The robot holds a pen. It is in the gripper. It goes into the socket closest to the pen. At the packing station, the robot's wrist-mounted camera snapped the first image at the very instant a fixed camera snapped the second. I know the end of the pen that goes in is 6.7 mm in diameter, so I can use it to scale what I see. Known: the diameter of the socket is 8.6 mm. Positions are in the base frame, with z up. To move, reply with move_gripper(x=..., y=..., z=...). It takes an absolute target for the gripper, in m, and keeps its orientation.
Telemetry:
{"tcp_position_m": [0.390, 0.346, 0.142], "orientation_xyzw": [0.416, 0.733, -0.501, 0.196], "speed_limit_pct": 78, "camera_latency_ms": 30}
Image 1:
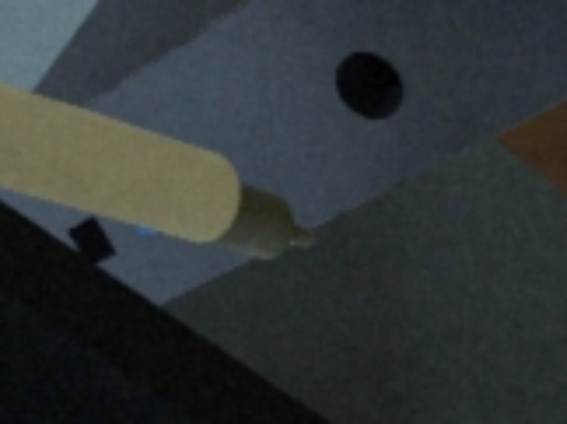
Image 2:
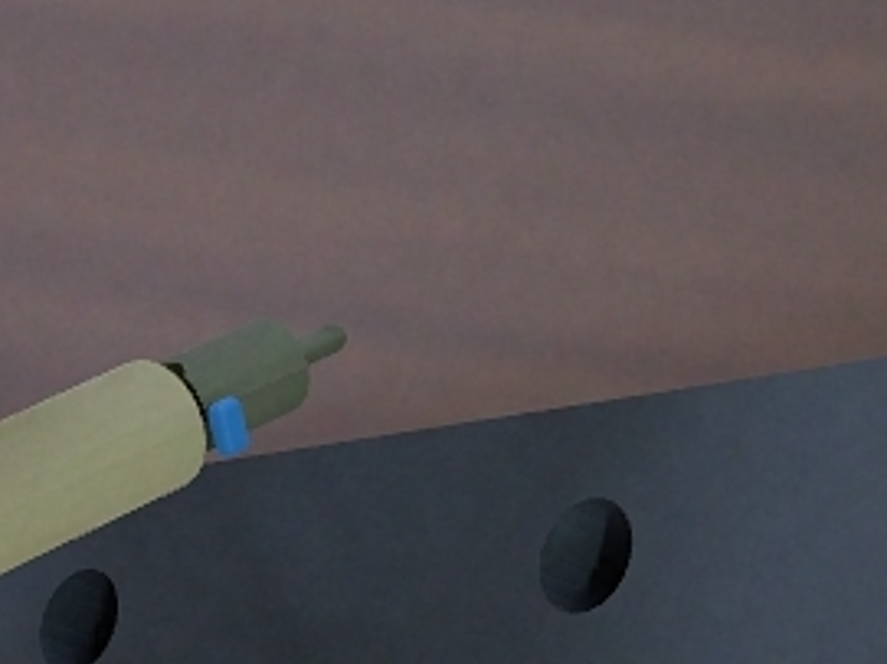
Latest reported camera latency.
30 ms

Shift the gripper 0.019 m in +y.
move_gripper(x=0.390, y=0.365, z=0.142)
